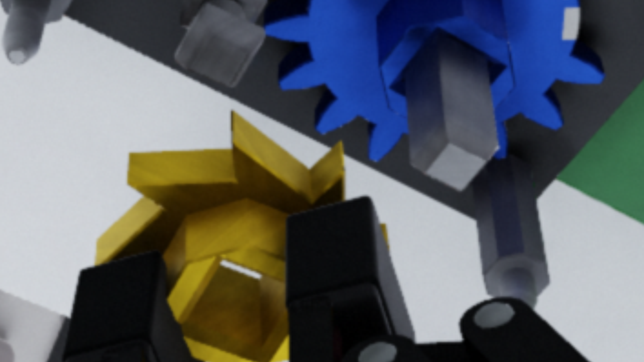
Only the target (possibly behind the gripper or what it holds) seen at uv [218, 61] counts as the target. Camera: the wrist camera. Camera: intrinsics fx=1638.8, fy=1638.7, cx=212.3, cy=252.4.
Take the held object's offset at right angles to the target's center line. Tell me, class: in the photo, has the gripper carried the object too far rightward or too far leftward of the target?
It has carried it too far rightward.
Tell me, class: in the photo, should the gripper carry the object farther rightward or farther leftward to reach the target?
It should carry it farther leftward.
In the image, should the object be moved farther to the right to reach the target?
No
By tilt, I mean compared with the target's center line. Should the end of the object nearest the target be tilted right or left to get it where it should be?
right
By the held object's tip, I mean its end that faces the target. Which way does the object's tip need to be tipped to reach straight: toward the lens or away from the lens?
Toward the lens, by 1.7°.
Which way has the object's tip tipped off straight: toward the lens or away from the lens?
Away from the lens, by 1.7°.
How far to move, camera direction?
9.1 mm toward the camera.
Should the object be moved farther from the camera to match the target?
No
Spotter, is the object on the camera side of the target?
No
